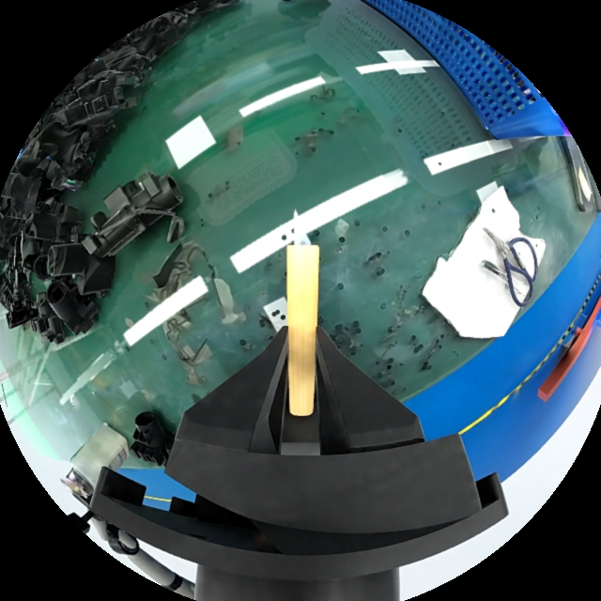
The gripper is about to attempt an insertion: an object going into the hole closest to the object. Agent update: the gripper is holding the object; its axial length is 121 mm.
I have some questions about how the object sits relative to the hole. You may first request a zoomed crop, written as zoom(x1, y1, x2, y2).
zoom(250, 330, 360, 440)
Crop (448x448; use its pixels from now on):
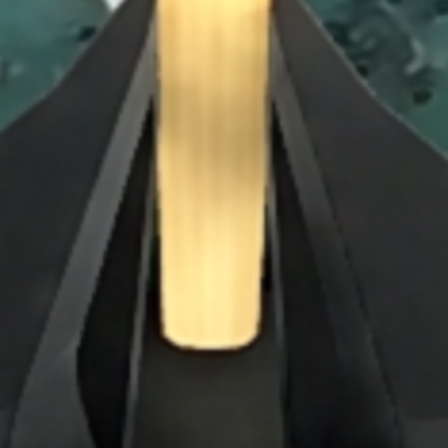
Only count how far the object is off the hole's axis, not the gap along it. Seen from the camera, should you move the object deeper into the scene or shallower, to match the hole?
Deeper
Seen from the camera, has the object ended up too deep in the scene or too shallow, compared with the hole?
Too shallow
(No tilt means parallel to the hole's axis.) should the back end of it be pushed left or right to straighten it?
left
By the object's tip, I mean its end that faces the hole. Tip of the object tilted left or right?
Left
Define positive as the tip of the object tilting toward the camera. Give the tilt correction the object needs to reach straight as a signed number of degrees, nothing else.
-16
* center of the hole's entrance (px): (210, 333)
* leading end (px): (210, 337)
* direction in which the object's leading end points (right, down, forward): [-0.01, 0.96, 0.26]
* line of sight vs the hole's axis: 29 deg
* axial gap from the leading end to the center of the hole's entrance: 2.6 mm
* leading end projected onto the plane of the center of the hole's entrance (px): (210, 345)
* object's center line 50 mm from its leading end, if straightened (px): (204, 137)
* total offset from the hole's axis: 2.2 mm
